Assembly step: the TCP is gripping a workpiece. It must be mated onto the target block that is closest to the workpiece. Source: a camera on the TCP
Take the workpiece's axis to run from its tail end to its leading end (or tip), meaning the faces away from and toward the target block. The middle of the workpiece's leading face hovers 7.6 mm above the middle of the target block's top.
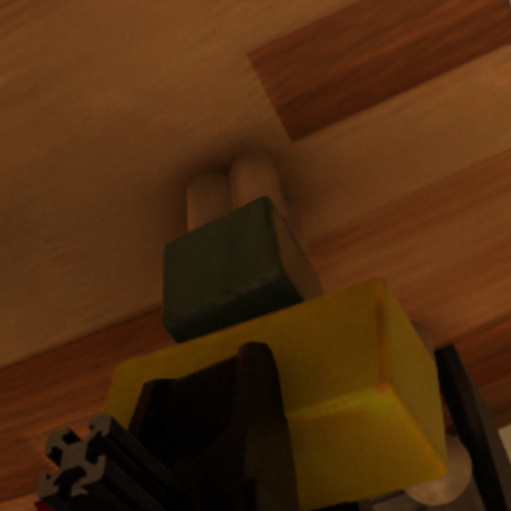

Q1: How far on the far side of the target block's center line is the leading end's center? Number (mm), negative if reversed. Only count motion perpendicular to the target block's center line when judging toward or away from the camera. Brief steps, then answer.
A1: Leading end at (273, 365), target block at (253, 343)
Gap along the axis ≈ 7.6 mm
Pushed straight on, it lands at (269, 340)
Its miss has a component of 0.2 px closer to the camera
Scale that way ≈ 3.42 px/mm
Offset = 0.2 / 3.42 = 0.1 mm
So: -0.1

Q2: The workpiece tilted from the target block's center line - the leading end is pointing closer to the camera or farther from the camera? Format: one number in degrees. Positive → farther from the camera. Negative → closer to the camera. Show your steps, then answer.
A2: Leading end at (273, 365)
10 mm back along its center line: (270, 402)
If it were straight, that would be at (279, 400)
The difference has a component of 1.0 px farther from the camera
At about 3.4 px/mm, that's 1.0 / 3.4 = 0.3 mm
Its tail end leans asin(0.3 / 10) = 2° that way, so its leading end points closer to the camera
So: -2

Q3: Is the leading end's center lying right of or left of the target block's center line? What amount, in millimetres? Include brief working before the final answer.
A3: Leading end at (273, 365), target block at (253, 343)
Gap along the axis ≈ 7.6 mm
Pushed straight on, it lands at (269, 340)
Its miss has a component of 17.0 px right
Scale that way ≈ 4.75 px/mm
Offset = 17.0 / 4.75 = 3.6 mm
So: 3.6 mm right

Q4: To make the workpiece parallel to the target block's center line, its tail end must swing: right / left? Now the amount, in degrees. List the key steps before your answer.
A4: Leading end at (273, 365)
10 mm back along its center line: (270, 402)
If it were straight, that would be at (279, 400)
The difference has a component of 8.8 px left
At about 5.15 px/mm, that's 8.8 / 5.15 = 1.7 mm
Its tail end leans asin(1.7 / 10) = 10° that way, so its leading end points right
So: 10° right

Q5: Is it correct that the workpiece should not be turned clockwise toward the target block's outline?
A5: No

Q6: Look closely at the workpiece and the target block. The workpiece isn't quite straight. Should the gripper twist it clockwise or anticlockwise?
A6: clockwise
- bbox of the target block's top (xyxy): [158, 269, 342, 406]
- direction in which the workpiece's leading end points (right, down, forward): [0.04, -0.49, 0.87]
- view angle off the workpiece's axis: 48°
